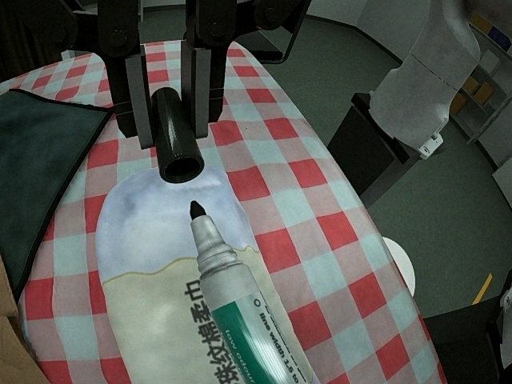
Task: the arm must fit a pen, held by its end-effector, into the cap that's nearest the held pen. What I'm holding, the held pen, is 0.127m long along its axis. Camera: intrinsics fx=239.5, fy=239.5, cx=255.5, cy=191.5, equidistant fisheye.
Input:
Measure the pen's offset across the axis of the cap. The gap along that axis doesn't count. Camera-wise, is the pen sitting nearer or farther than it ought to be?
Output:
farther
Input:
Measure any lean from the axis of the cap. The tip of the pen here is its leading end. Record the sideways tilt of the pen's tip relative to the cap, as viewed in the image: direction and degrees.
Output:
Left, 3.0°
